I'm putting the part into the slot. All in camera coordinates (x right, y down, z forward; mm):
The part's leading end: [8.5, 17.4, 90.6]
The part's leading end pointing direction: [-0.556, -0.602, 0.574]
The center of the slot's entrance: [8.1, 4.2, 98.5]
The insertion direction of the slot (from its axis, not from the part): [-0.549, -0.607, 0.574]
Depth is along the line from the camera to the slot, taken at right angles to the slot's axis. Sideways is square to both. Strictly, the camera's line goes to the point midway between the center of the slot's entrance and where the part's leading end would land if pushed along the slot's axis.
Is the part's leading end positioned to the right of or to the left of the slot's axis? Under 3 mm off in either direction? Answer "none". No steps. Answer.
Left

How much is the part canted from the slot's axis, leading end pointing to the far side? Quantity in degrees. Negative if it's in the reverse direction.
0

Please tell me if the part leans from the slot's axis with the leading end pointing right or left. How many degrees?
1° left
